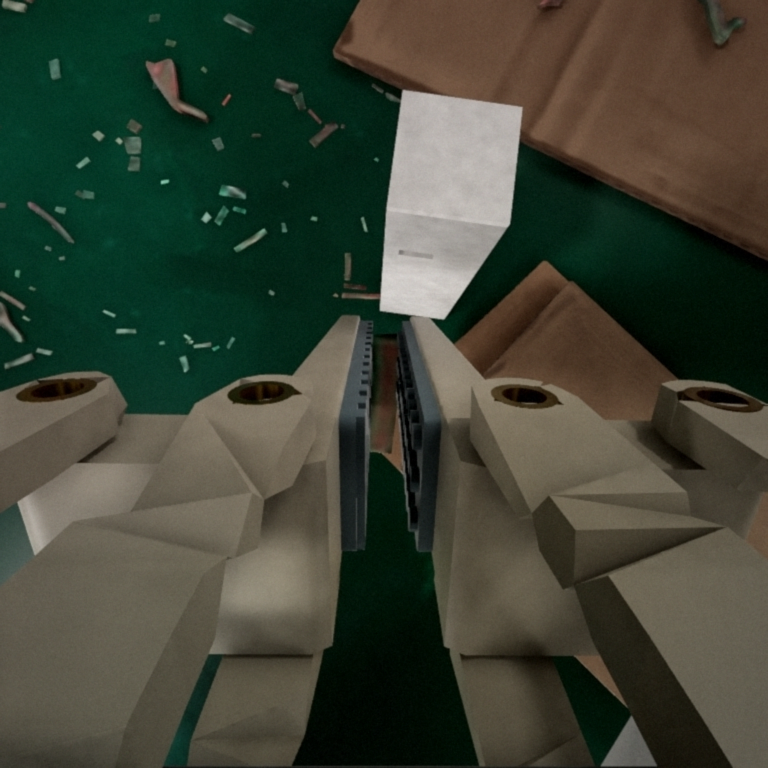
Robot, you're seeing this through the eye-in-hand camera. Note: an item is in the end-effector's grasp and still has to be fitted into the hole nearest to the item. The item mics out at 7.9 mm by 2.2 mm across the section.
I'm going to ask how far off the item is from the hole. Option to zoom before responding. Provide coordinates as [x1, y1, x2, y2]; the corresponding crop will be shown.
[280, 210, 550, 480]
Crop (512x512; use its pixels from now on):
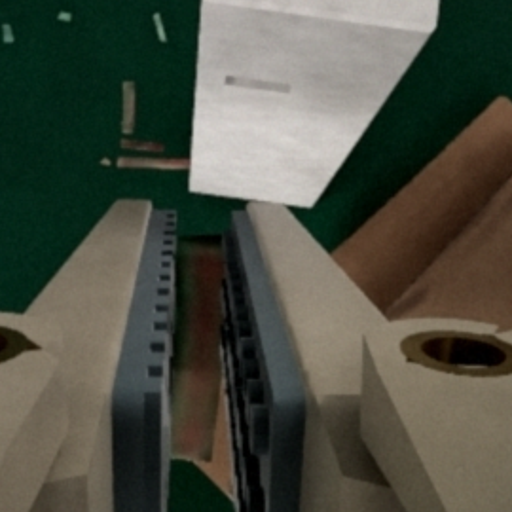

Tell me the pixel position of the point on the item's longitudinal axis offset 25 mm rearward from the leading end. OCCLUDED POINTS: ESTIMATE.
x=187, y=423

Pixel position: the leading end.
x=209, y=231

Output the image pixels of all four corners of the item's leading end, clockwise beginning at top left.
x=179, y=226, x=239, y=232, x=239, y=236, x=180, y=230

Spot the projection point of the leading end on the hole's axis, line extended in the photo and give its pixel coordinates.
x=239, y=229

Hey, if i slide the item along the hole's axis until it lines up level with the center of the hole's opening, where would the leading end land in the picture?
x=228, y=90

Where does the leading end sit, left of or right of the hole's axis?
left

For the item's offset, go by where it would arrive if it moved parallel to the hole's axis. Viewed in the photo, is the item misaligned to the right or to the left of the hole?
Left

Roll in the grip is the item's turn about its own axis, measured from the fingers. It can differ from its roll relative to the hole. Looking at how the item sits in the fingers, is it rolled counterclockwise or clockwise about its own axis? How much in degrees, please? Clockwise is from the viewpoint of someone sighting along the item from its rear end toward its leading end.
counterclockwise, 3°

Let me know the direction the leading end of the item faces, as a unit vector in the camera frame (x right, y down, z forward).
[0.11, -0.99, 0.10]

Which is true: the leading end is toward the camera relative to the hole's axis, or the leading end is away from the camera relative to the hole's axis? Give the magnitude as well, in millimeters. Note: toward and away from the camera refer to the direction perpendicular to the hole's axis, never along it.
away, 3 mm

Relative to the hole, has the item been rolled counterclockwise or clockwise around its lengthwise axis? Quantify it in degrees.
counterclockwise, 3°

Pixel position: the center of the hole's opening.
x=258, y=84

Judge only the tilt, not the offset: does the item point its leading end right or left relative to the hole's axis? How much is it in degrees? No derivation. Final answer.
left, 1°

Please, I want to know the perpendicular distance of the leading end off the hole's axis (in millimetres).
5 mm
